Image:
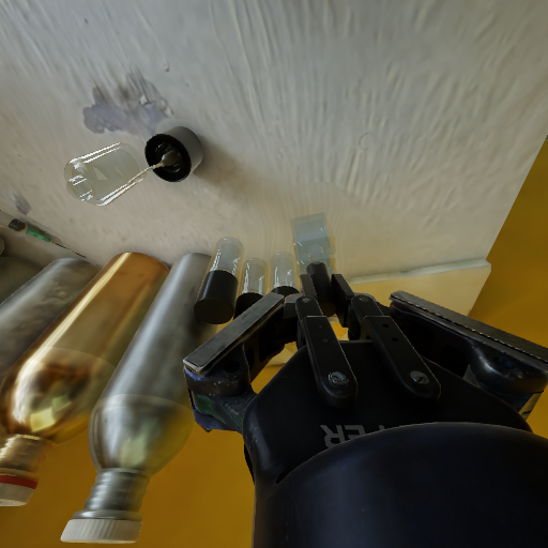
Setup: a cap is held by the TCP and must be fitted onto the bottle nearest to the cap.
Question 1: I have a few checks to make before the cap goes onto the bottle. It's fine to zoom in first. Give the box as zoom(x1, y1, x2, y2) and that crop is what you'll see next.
zoom(260, 220, 370, 330)
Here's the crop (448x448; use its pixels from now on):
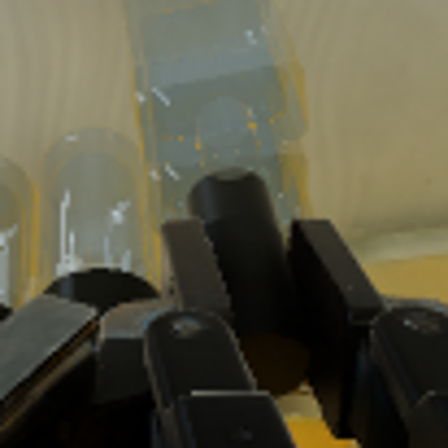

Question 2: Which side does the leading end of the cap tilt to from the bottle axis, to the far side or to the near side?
Near side

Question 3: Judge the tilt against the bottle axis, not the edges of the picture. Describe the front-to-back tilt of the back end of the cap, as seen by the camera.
Leaning away from the camera

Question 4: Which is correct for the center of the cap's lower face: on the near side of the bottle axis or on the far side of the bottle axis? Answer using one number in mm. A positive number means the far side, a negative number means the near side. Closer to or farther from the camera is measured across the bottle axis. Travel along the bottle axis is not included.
6

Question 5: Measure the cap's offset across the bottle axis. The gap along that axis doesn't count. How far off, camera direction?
6 mm too far from the camera.

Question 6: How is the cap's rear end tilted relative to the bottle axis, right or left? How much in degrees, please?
0.9° left

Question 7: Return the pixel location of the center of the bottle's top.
(230, 155)

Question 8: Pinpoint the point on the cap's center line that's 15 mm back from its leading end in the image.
(245, 314)

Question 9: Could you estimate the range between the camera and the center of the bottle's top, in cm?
19.4 cm

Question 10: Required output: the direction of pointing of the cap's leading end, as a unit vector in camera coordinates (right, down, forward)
[-0.01, -0.69, 0.72]

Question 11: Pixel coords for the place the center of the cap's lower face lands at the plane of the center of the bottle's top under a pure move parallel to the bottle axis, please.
(218, 182)
